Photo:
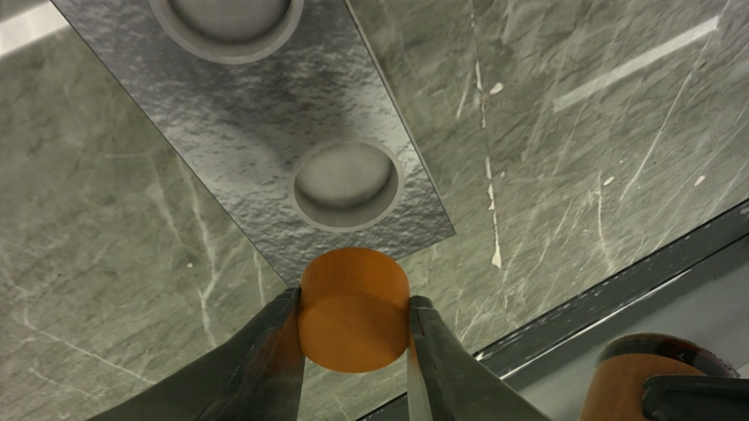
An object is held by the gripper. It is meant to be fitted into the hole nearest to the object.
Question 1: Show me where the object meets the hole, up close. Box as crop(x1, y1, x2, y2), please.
crop(160, 80, 460, 380)
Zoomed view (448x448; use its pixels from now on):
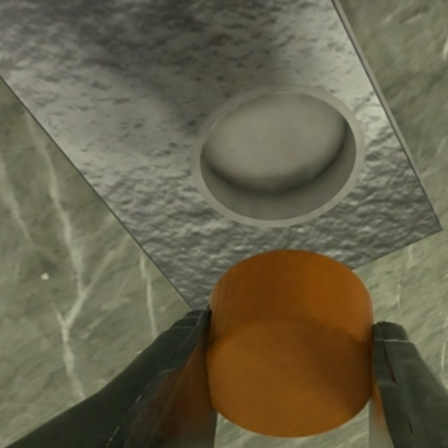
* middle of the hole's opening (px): [279, 159]
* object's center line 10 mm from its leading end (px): [289, 357]
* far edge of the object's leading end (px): [301, 373]
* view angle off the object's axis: 42°
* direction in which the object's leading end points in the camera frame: [-0.01, -0.56, 0.83]
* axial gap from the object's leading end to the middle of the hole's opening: 35.1 mm
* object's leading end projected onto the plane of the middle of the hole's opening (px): [267, 190]
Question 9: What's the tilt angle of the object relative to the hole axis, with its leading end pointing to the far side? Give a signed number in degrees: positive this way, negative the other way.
5
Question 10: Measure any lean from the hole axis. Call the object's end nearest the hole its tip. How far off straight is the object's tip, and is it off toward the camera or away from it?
5°, away from the camera
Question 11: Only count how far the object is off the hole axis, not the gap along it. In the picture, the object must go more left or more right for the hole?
More right
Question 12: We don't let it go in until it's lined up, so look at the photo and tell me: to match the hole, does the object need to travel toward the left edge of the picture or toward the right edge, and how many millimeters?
Toward the right edge, 3.6 mm
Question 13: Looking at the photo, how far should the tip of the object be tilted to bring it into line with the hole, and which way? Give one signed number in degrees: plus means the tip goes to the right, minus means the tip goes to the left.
-8°
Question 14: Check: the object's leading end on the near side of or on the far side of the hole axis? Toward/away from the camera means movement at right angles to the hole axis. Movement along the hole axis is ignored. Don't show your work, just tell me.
far side
